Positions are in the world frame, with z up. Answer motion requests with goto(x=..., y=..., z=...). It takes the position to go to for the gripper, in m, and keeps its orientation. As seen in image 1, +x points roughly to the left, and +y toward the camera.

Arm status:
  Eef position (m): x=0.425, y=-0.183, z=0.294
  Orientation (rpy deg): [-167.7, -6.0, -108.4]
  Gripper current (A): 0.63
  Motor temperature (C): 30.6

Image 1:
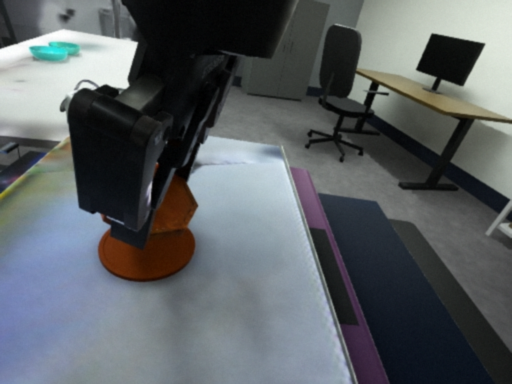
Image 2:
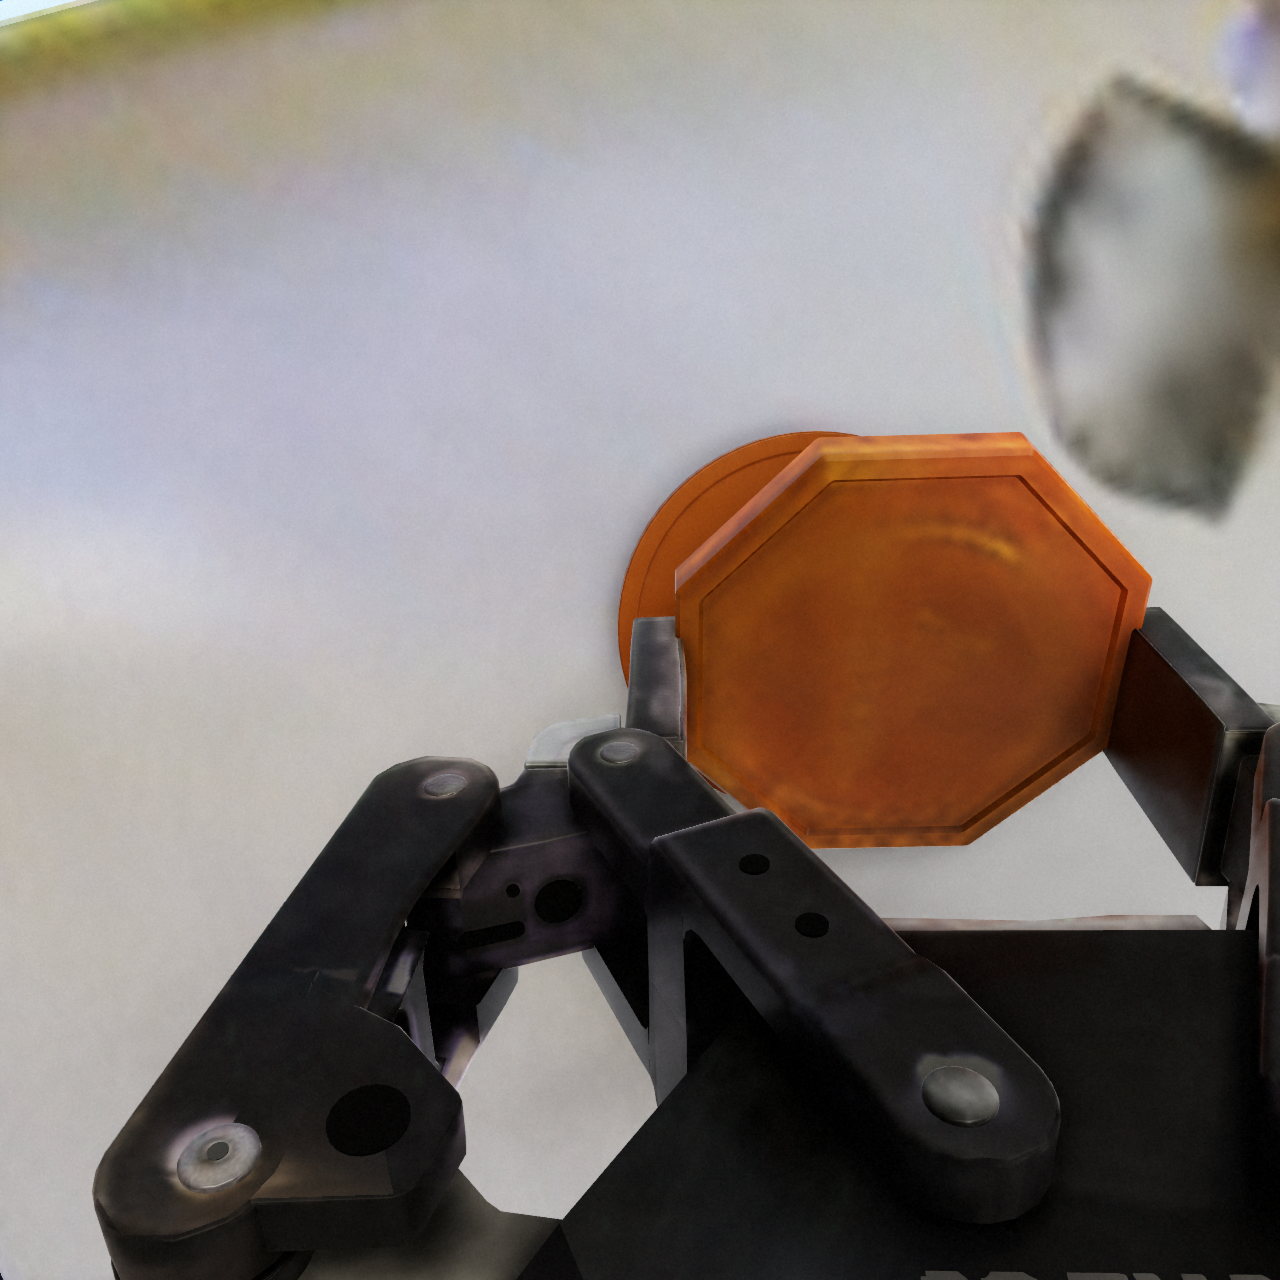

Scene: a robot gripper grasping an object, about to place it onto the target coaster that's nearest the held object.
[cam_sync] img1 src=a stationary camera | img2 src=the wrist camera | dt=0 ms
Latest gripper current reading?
0.63 A

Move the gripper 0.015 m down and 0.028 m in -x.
goto(x=0.397, y=-0.183, z=0.279)

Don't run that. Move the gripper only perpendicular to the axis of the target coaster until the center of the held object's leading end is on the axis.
goto(x=0.423, y=-0.177, z=0.294)
